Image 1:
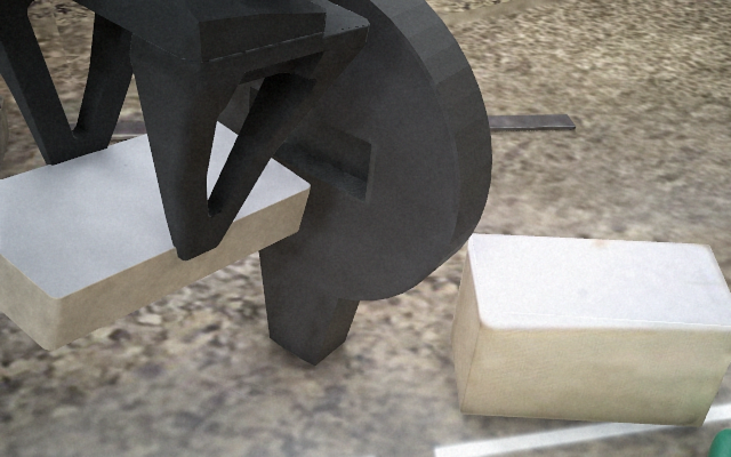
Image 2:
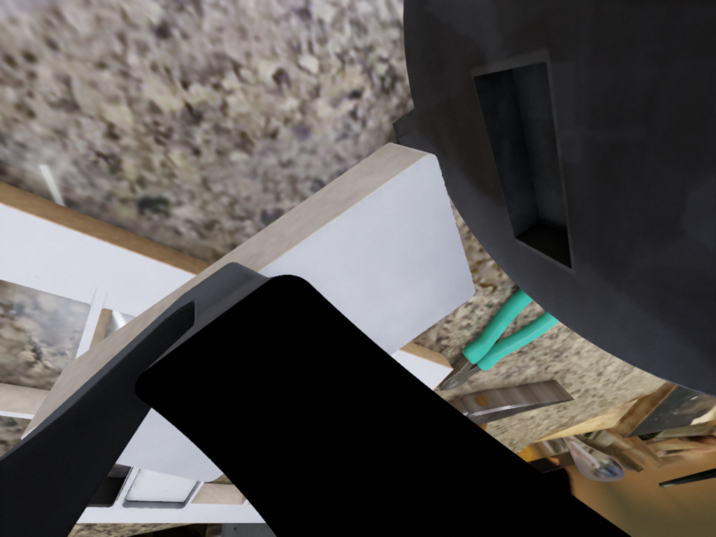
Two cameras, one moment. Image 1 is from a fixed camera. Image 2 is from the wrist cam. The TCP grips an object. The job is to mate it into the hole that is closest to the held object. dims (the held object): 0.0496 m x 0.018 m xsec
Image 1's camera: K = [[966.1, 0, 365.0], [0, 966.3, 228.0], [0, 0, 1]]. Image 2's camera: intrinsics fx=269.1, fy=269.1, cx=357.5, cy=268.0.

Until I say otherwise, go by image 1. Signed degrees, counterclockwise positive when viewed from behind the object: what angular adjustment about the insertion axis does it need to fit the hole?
+7

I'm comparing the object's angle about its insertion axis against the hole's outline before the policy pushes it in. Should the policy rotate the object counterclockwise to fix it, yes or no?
Yes.

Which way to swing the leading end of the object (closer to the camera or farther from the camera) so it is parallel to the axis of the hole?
closer

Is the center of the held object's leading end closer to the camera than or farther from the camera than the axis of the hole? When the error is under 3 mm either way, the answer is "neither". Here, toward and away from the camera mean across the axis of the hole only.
neither

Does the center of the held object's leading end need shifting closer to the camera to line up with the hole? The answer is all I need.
yes

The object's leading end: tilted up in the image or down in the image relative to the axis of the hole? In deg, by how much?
down, 6°

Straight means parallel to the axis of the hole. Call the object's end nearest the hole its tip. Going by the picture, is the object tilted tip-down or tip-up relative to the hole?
tip-down

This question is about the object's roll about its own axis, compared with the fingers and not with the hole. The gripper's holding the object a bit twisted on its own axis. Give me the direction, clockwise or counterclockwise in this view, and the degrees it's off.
Clockwise, 5°

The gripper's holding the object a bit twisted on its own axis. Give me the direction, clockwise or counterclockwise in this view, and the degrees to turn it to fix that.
Counterclockwise, 5°
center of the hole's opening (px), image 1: (306, 143)
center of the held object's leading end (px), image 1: (254, 171)
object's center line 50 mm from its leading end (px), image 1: (141, 215)
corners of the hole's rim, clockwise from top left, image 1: (249, 86), (371, 144), (364, 202), (248, 142)
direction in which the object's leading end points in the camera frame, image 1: [0.59, -0.31, 0.74]
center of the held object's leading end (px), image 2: (440, 224)
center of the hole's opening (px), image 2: (525, 178)
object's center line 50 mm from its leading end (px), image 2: (295, 325)
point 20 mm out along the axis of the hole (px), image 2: (461, 217)
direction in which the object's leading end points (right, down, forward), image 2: [0.82, -0.57, 0.02]
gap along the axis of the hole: 0.0261 m
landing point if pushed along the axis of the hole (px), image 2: (522, 173)
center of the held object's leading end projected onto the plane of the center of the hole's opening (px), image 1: (303, 143)
